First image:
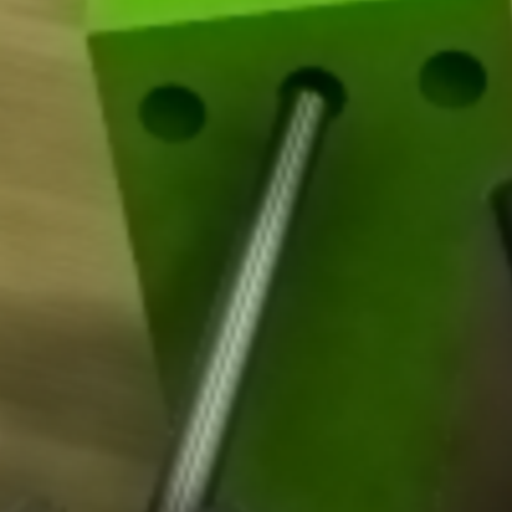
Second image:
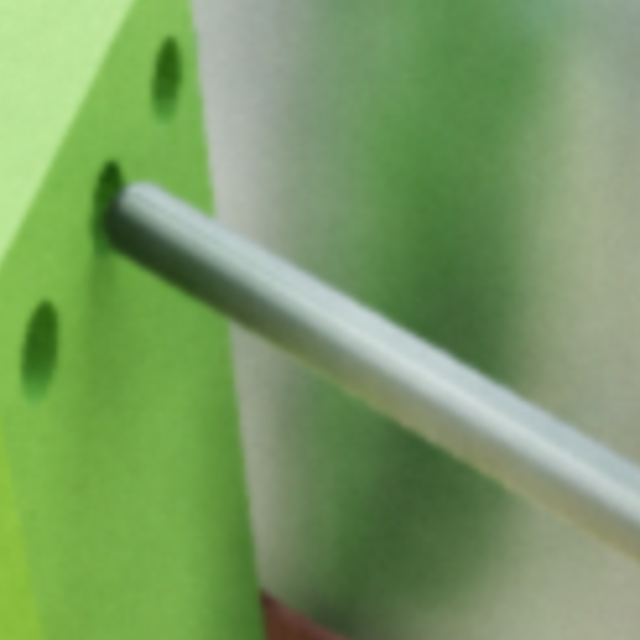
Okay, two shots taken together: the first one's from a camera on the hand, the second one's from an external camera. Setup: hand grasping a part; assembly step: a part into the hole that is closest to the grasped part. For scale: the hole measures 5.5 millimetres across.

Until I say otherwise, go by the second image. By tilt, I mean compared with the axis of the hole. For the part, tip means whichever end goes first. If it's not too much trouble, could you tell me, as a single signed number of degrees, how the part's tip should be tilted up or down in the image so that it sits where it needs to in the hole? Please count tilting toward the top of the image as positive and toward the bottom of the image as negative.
-23°

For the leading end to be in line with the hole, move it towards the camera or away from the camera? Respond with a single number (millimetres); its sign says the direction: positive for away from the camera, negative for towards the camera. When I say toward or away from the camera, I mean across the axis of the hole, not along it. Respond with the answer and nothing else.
0

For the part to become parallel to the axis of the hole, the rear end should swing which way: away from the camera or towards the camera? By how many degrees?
Away, 5 deg

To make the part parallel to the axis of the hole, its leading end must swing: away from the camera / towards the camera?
Towards
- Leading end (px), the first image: (308, 98)
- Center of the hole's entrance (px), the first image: (311, 96)
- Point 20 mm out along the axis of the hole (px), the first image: (314, 273)
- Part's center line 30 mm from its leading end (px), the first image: (196, 454)
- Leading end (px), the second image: (117, 208)
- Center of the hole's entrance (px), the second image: (107, 209)
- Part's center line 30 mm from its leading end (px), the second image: (604, 495)
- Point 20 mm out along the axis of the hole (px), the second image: (471, 249)
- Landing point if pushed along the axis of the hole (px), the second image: (105, 206)
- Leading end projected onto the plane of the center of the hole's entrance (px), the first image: (308, 93)
